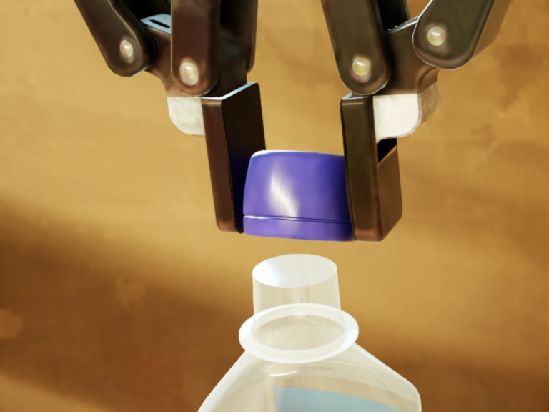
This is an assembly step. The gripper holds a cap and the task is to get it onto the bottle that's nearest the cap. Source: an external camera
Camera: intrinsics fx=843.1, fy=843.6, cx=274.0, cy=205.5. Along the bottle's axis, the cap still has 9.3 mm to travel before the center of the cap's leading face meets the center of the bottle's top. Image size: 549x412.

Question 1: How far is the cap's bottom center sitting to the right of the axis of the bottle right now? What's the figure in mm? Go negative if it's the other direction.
1.9
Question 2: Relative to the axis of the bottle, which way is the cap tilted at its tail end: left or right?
right
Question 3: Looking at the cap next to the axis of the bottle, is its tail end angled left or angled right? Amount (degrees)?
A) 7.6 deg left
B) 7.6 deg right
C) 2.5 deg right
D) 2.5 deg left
B
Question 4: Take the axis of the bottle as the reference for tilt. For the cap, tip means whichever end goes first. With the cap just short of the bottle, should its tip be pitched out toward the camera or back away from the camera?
Back away from the camera
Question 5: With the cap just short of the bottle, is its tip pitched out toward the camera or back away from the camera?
Out toward the camera
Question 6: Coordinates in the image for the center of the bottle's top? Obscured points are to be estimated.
(294, 269)
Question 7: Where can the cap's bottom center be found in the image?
(299, 238)
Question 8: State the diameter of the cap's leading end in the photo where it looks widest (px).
113
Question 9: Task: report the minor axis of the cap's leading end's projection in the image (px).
3
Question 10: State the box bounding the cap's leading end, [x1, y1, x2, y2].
[243, 233, 355, 242]
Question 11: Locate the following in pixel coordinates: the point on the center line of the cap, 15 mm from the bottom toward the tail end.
(303, 181)
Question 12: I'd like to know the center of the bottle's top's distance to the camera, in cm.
22.9 cm
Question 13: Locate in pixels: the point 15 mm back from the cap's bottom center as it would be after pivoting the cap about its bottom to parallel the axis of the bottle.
(296, 184)
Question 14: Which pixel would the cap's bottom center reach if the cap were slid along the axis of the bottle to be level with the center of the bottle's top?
(301, 270)
